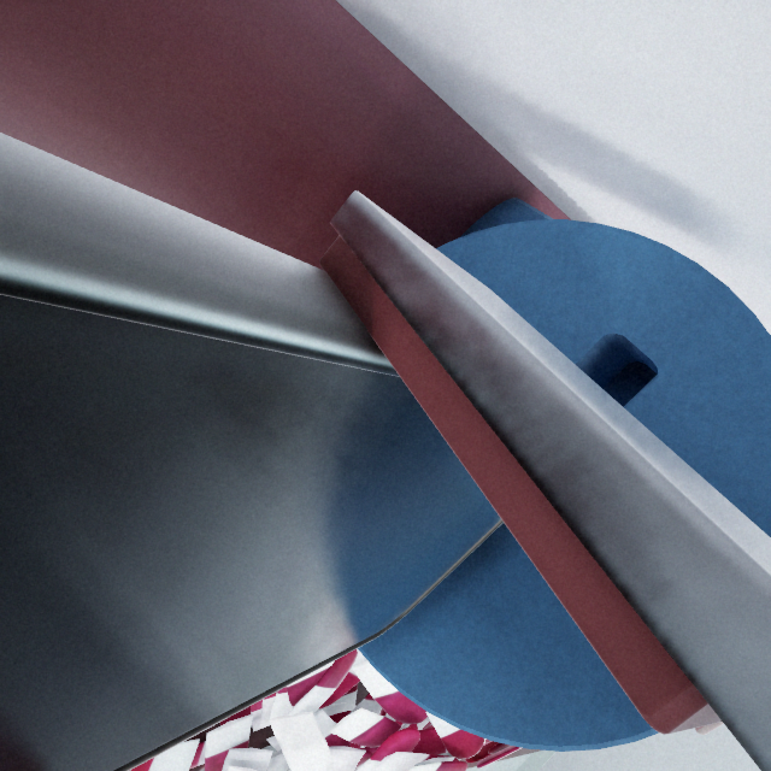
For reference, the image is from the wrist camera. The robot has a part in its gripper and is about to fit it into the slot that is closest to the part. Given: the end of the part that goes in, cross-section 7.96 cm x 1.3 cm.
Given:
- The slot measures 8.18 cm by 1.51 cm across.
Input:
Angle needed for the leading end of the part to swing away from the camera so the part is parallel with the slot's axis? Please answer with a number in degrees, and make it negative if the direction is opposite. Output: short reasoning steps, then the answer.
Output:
Leading end at (479,511)
50 mm back along its center line: (386,534)
If it were straight, that would be at (382,515)
The difference has a component of 4.0 px toward the camera
At about 4.95 px/mm, that's 4.0 / 4.95 = 0.8 mm
Its tail end leans asin(0.8 / 50) = 1° that way, so its leading end points away from the camera
Answer: -1
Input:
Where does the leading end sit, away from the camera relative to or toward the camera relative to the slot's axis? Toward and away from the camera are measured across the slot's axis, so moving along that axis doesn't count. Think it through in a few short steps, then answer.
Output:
Leading end at (479,511), slot at (512,469)
Gap along the axis ≈ 3.0 mm
Pushed straight in, it lands at (483,510)
Its miss has a component of 29.0 px away from the camera
Scale that way ≈ 3.91 px/mm
Offset = 29.0 / 3.91 = 7.4 mm
Answer: Away
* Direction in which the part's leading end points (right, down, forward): [0.45, 0.08, 0.89]
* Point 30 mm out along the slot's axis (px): (468,464)
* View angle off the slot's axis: 17°
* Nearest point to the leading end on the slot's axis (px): (508,469)
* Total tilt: 4°
